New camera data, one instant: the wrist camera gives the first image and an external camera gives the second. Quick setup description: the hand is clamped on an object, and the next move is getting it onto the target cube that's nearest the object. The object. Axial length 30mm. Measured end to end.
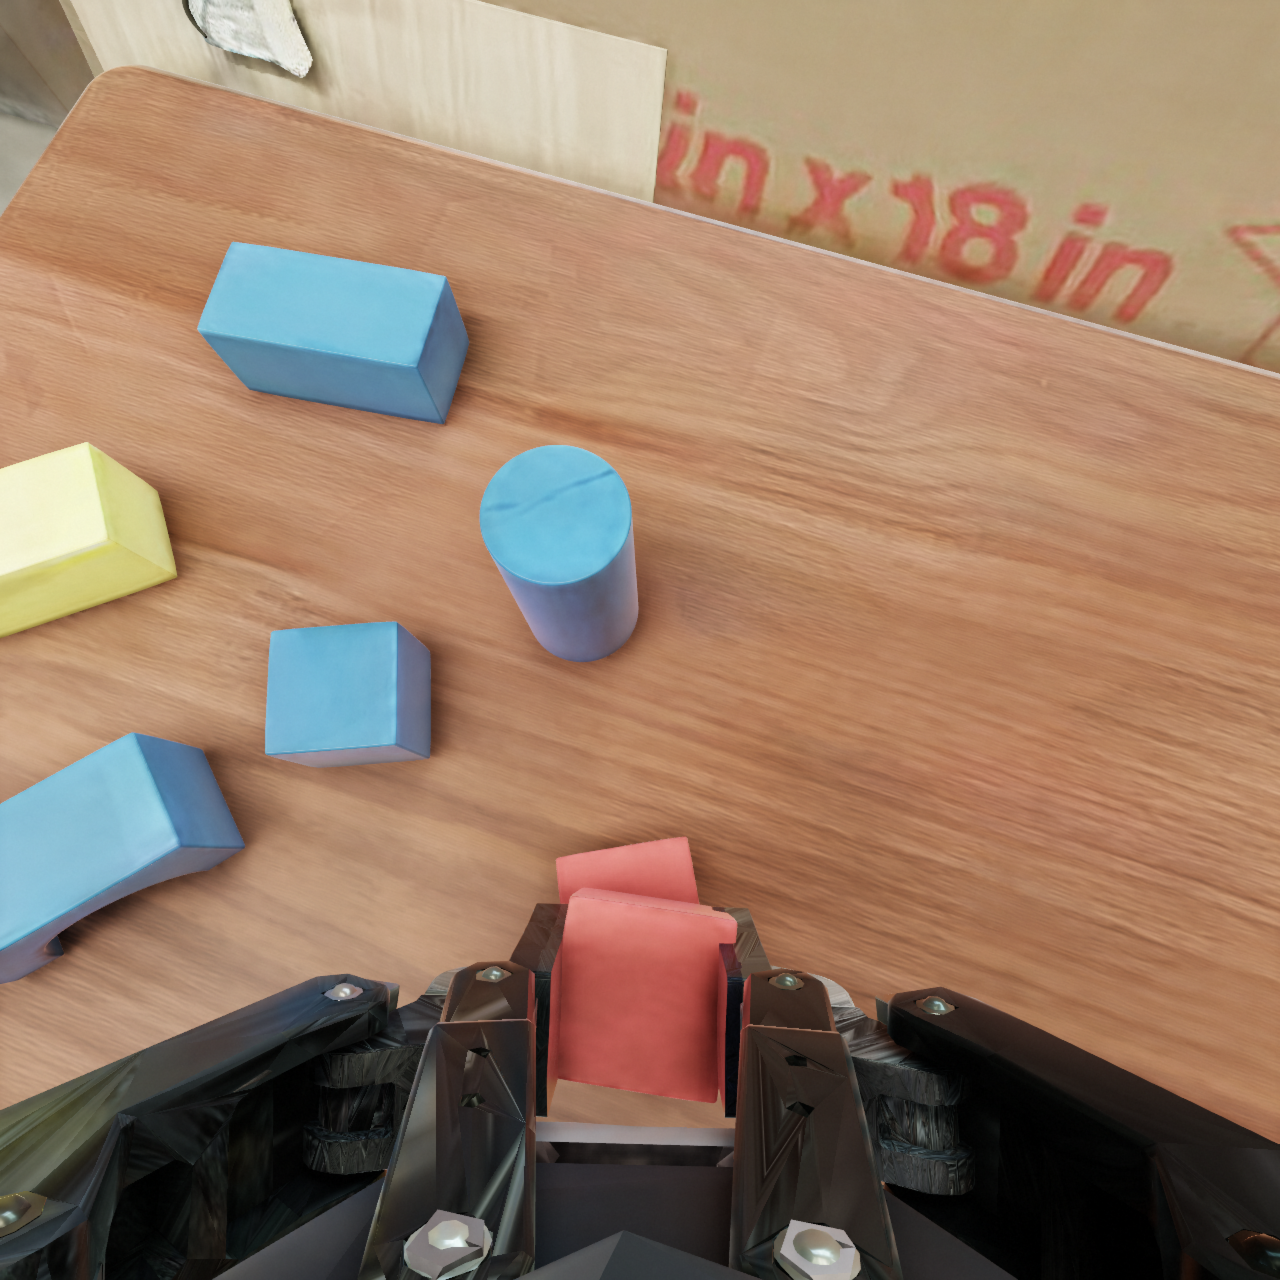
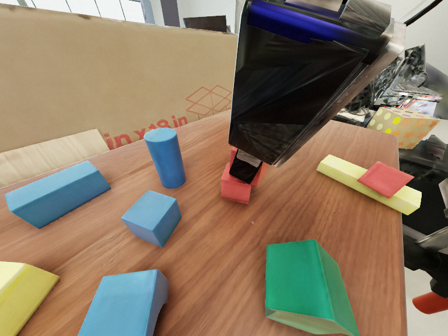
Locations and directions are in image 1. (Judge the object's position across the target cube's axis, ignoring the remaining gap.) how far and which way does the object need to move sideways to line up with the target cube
2.1 mm left
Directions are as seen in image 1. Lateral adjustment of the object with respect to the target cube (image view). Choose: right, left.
Left
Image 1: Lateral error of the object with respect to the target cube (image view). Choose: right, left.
Right
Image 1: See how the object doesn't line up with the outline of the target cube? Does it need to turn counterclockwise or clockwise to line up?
counterclockwise
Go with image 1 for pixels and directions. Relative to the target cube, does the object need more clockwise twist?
No.
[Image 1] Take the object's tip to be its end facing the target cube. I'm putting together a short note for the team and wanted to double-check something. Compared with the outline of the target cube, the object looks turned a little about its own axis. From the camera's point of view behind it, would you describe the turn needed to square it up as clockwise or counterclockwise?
Counterclockwise
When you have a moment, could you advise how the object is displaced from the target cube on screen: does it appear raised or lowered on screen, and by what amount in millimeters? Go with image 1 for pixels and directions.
Lowered, 9.6 mm
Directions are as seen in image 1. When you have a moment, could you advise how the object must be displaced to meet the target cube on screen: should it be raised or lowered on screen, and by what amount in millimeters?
Raised, 9.6 mm
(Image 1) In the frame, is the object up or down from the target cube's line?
It's down from the line in the frame.
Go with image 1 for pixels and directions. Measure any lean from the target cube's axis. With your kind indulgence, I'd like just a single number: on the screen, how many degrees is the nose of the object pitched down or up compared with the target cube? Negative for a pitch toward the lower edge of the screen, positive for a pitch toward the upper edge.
+1.6°
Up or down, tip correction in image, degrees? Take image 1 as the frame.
Down 1.6°
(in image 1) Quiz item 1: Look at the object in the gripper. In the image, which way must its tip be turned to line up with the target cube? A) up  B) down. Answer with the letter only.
B
